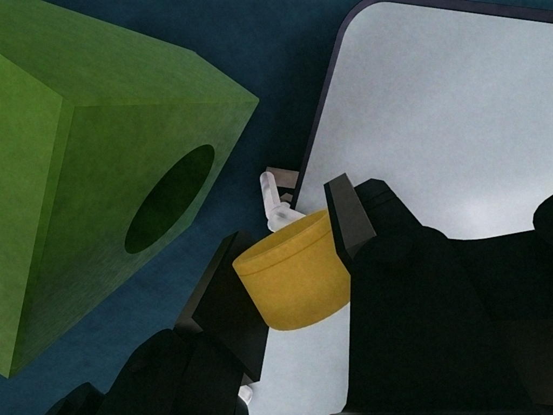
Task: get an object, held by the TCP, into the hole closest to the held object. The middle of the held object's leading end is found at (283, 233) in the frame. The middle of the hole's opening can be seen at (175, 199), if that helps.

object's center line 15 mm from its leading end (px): (310, 282)
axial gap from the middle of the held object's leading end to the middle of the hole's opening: 28.3 mm
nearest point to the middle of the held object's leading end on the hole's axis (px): (265, 260)
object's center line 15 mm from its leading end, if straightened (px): (328, 265)
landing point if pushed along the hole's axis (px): (194, 172)
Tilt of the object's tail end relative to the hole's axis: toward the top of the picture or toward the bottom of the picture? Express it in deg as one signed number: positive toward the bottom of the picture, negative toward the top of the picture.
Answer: 26.3
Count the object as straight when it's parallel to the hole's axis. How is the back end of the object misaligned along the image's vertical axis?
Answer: Tilted down
